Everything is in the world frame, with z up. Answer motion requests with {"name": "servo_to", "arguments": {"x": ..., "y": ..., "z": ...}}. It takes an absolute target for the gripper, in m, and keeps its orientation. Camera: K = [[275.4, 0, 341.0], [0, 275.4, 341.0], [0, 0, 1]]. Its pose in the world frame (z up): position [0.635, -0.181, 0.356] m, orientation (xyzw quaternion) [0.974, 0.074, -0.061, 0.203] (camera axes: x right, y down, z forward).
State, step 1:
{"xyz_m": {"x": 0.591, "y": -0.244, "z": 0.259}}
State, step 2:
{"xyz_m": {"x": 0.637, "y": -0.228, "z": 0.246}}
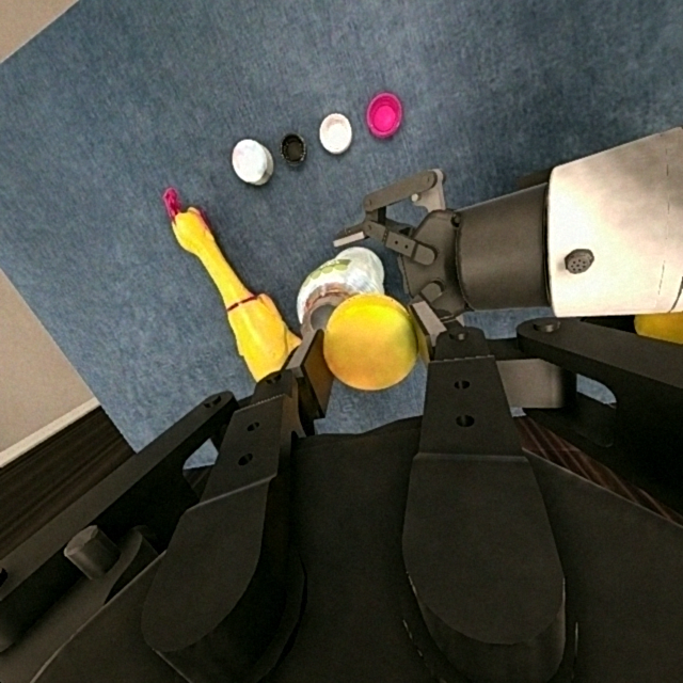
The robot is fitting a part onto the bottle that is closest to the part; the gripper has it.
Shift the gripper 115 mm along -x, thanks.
{"name": "servo_to", "arguments": {"x": 0.522, "y": -0.228, "z": 0.246}}

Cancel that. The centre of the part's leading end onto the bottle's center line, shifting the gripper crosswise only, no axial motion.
{"name": "servo_to", "arguments": {"x": 0.614, "y": -0.240, "z": 0.246}}

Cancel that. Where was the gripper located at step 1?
{"x": 0.591, "y": -0.244, "z": 0.259}
